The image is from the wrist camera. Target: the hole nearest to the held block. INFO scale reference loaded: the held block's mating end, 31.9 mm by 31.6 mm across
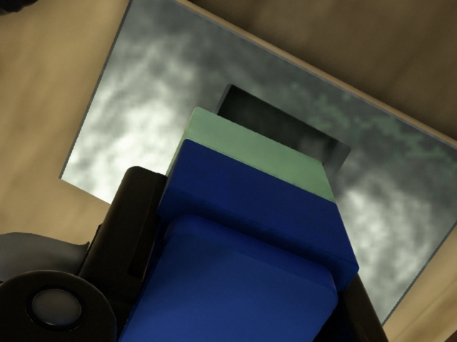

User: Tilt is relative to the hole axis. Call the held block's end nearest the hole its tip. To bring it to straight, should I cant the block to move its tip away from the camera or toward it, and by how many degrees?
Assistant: Tip away from the camera, 5°
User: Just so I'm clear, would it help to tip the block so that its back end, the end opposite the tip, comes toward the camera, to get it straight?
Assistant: Yes
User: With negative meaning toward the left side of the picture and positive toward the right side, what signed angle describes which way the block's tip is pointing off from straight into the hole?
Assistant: -7°
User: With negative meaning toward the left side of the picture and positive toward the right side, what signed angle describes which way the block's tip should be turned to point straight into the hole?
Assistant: +7°
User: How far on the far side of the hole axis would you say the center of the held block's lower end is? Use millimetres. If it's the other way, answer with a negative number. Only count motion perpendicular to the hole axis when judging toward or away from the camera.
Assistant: 4
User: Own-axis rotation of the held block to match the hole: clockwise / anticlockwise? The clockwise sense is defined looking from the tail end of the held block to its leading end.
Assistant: Clockwise
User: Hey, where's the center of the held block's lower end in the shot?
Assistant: [231, 192]
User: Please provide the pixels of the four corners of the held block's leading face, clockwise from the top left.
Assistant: [195, 105], [323, 161], [261, 267], [144, 221]
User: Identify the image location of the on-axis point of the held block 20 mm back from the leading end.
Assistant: [229, 237]
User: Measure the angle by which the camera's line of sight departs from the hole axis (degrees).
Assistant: 17
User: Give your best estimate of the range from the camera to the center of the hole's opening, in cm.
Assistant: 12.1 cm
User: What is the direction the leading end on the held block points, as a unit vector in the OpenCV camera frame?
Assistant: [0.02, -0.40, 0.91]
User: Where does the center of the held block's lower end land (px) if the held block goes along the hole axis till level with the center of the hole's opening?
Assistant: [234, 182]
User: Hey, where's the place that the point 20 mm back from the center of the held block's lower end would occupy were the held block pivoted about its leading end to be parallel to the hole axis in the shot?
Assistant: [219, 225]
